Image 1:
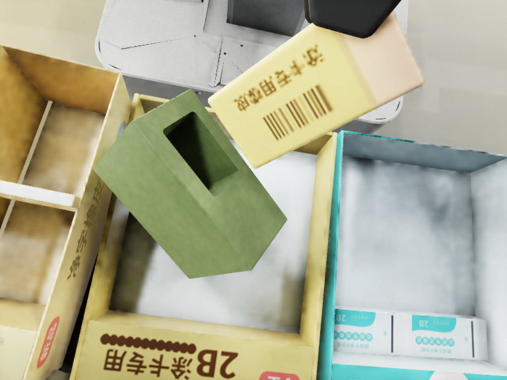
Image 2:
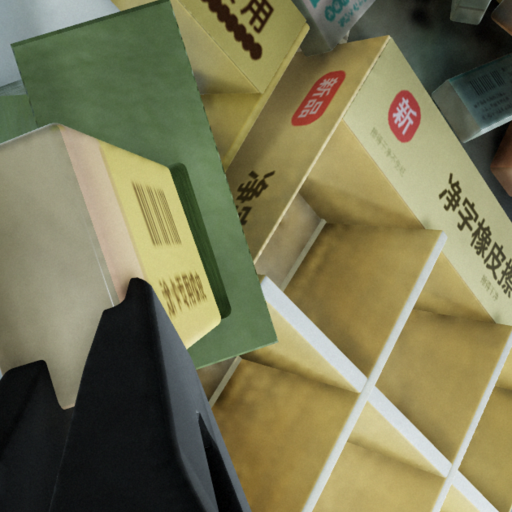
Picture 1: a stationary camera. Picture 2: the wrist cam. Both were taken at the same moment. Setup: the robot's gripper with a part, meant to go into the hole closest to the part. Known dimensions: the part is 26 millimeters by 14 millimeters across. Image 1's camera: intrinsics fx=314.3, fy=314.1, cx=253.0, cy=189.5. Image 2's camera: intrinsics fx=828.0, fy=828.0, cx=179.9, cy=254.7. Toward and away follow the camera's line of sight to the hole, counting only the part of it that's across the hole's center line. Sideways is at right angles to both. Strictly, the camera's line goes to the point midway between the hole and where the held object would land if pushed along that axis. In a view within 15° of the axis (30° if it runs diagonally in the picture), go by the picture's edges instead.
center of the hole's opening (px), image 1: (203, 153)
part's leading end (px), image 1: (238, 129)
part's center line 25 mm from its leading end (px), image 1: (304, 88)
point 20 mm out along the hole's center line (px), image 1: (236, 130)
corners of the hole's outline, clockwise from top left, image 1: (161, 130), (193, 110), (240, 172), (214, 198)
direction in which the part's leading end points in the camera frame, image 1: [-0.78, 0.36, 0.52]
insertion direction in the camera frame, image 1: [-0.63, 0.27, 0.73]
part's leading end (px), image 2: (154, 257)
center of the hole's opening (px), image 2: (163, 252)
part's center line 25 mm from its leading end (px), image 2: (112, 263)
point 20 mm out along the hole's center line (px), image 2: (172, 253)
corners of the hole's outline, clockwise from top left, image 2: (92, 189), (184, 160), (233, 315), (142, 345)
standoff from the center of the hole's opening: 18.2 mm
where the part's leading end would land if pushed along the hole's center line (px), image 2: (148, 256)
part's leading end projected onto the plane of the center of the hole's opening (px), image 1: (208, 149)
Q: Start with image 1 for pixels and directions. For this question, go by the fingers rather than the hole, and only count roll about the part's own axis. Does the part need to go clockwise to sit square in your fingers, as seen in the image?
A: Yes
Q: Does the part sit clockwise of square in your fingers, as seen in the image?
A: No
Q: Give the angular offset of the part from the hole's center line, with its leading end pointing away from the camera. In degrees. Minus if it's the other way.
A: -15.2
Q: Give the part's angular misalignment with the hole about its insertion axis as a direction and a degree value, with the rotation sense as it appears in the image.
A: anticlockwise 1.8 deg
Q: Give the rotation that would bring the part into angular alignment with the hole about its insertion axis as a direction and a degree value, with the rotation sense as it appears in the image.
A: clockwise 1.8 deg
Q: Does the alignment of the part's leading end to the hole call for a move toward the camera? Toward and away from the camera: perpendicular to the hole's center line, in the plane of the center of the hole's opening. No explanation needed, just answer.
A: yes
